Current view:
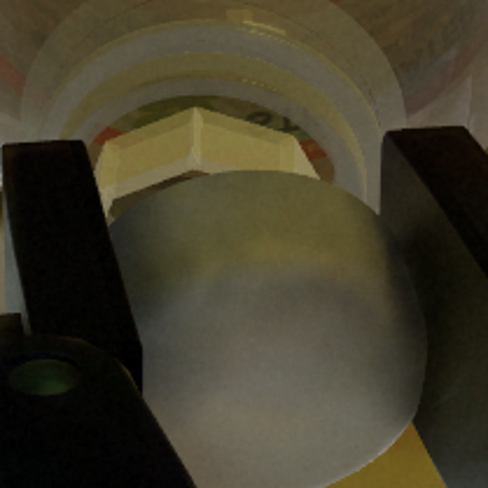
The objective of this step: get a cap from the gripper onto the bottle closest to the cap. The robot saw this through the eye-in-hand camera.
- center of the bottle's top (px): (203, 263)
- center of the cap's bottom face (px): (236, 300)
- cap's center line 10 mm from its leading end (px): (257, 383)
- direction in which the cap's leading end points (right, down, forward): [0.00, -0.54, 0.84]
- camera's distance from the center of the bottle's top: 18.0 cm
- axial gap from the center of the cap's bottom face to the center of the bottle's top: 5.5 mm
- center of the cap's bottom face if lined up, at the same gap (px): (201, 304)
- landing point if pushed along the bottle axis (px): (237, 259)
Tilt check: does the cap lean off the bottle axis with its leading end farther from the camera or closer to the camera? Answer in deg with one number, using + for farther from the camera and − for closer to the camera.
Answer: -2
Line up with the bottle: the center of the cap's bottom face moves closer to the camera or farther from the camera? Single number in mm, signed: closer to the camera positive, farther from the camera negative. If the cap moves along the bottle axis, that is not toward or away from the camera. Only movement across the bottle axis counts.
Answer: -0.6
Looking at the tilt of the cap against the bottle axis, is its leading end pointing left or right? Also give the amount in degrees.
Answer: left, 10°
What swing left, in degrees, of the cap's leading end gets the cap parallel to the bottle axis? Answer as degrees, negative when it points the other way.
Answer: -10
